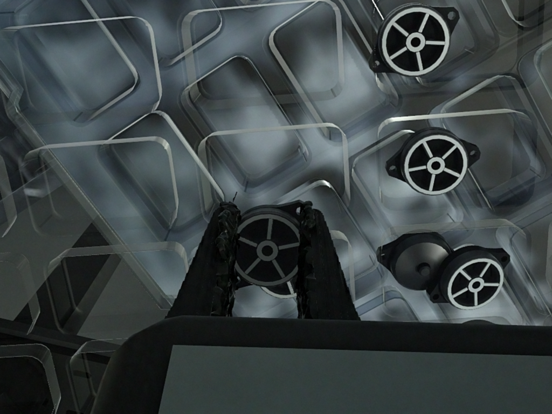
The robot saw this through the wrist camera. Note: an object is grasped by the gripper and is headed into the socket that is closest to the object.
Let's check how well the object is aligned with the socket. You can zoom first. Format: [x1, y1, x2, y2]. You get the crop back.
[150, 50, 430, 330]
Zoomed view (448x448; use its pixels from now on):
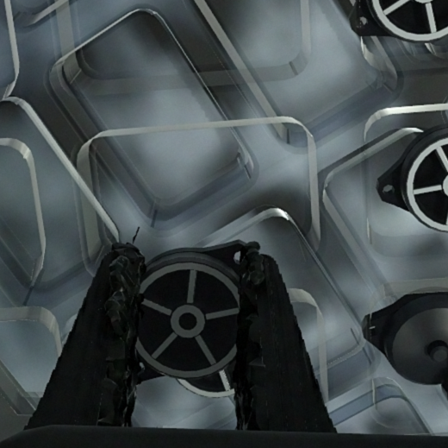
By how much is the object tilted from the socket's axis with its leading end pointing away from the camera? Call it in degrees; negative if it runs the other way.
+8
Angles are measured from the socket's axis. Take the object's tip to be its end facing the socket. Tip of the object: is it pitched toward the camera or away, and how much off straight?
Away, 8°
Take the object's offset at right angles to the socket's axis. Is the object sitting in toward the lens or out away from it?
out
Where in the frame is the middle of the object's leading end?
[189, 308]
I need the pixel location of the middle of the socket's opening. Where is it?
[199, 203]
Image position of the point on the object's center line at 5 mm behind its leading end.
[188, 318]
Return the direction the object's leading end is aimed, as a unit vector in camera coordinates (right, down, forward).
[0.02, -0.22, 0.98]
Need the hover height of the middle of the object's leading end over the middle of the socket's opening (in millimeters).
28.2 mm
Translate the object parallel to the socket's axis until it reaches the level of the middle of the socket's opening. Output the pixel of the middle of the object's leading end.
[195, 244]
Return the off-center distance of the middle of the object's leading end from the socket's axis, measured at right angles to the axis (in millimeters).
7.6 mm
